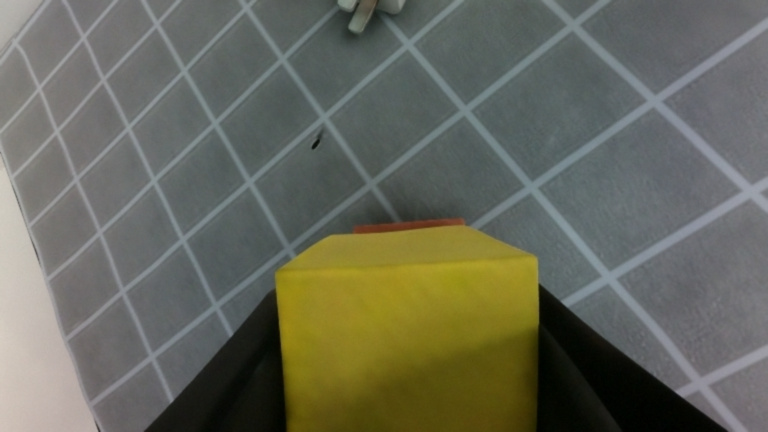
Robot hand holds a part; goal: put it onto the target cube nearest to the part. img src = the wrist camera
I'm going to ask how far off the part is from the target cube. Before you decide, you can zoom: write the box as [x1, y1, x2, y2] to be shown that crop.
[260, 162, 530, 432]
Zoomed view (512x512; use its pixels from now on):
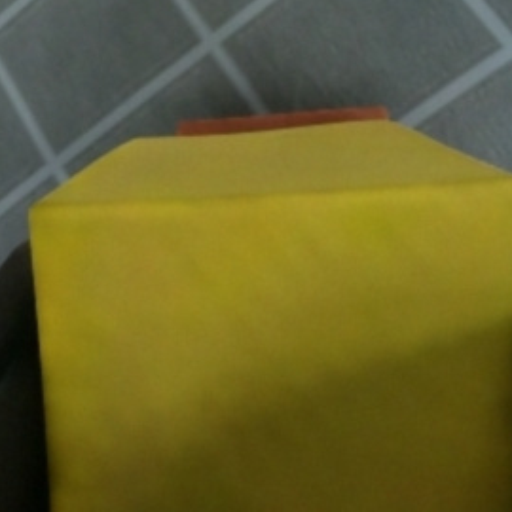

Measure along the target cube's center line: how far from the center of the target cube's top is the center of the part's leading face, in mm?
Unclear when looking along the axis: probably 0 to 9 mm. A side view would settle it.

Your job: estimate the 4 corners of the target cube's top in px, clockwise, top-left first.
[152, 122], [387, 103], [411, 363], [163, 354]

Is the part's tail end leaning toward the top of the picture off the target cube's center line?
No

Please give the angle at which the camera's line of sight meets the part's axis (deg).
19°

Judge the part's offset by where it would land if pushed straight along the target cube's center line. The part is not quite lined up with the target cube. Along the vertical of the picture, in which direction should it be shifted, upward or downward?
Upward

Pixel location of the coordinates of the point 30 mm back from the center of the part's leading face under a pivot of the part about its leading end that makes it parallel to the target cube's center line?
[185, 330]

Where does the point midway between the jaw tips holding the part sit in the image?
[268, 273]

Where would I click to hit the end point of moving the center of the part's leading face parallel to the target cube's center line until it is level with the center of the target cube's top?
[275, 247]

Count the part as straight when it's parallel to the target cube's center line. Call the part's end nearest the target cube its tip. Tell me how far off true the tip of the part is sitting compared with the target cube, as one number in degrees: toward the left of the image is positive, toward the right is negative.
13°

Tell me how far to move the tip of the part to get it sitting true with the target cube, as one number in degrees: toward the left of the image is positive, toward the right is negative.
-13°

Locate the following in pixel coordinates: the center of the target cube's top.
[271, 233]

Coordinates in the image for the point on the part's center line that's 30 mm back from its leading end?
[273, 389]

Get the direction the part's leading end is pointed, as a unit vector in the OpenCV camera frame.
[0.04, -0.06, 1.00]

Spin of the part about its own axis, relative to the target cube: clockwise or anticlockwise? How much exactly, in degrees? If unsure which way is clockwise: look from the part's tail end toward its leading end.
Clockwise, 2°

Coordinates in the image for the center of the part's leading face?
[265, 257]
